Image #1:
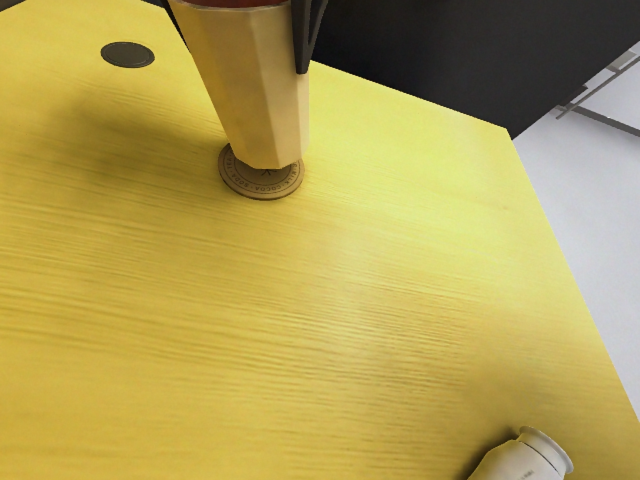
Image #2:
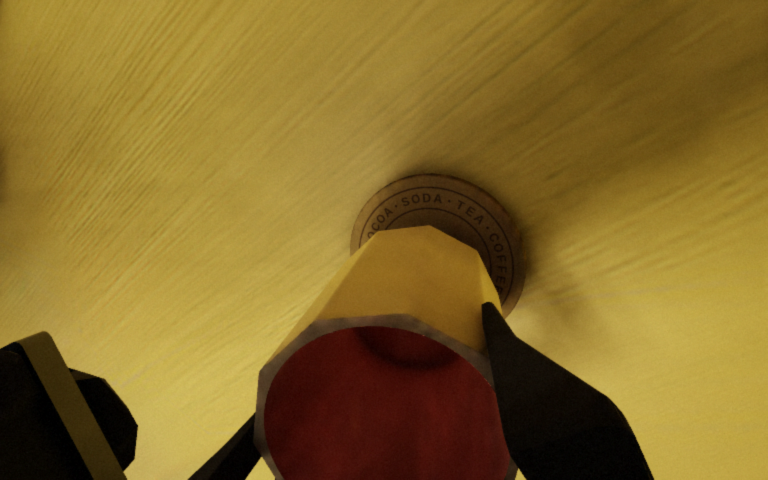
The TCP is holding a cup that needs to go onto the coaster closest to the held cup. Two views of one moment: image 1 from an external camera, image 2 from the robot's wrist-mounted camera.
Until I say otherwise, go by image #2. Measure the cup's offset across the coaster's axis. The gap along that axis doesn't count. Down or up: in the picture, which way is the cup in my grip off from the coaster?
down
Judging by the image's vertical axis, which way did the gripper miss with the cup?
Down
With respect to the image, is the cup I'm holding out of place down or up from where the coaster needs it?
down
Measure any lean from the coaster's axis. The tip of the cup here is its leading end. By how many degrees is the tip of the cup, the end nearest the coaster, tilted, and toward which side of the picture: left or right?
11° to the left
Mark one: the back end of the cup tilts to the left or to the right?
right
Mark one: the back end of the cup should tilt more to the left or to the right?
left
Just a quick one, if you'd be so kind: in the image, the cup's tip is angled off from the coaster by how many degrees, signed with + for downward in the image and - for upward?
+5°
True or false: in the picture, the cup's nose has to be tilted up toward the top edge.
True
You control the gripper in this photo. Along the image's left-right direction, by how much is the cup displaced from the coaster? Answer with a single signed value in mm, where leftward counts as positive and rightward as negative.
+2.0 mm
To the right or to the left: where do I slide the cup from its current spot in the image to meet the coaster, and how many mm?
To the right, 2.0 mm
